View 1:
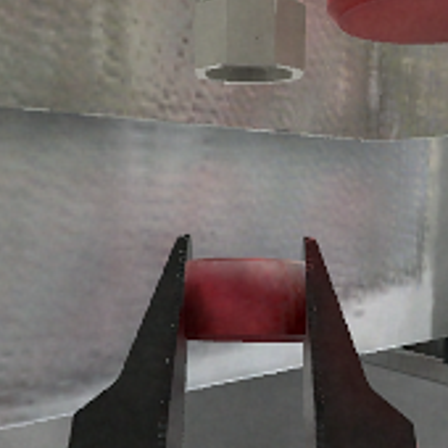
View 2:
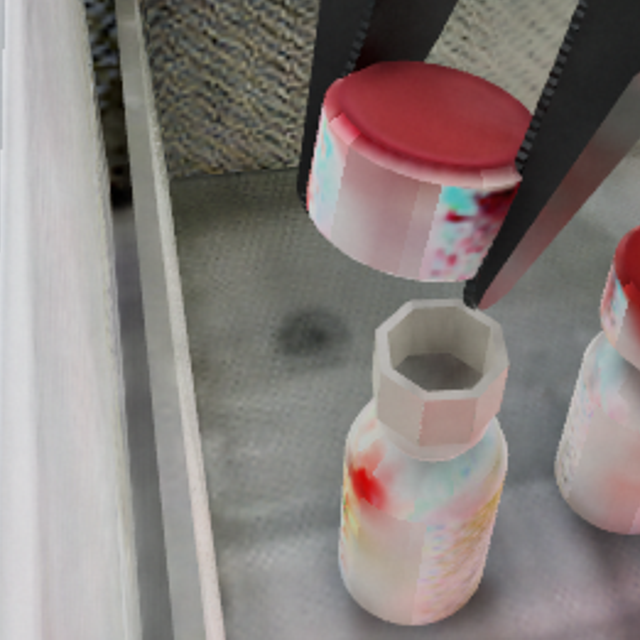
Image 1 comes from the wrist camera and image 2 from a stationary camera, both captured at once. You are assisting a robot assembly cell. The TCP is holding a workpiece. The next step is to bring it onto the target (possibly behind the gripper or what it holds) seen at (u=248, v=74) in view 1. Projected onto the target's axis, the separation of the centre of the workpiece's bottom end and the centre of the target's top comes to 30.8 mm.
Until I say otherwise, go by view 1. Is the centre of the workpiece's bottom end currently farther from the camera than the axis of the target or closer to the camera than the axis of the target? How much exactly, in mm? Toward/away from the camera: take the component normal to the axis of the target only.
farther, 9.9 mm
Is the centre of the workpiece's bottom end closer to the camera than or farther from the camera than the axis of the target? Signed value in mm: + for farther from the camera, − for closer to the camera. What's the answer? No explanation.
9.9
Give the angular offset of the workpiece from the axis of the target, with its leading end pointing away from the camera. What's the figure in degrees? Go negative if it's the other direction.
12
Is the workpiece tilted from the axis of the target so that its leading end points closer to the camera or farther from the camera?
farther
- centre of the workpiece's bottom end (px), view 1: [246, 263]
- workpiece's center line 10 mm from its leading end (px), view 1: [245, 322]
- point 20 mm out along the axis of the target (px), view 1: [246, 202]
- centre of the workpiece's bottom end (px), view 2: [414, 216]
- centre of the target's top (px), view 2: [441, 346]
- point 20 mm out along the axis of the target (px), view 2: [457, 238]
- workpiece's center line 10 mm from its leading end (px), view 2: [434, 137]
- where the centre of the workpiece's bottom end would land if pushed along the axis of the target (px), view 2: [394, 394]
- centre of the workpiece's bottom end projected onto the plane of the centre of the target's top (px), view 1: [248, 85]
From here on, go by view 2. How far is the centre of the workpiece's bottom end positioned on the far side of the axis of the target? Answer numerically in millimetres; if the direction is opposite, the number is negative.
-8.4
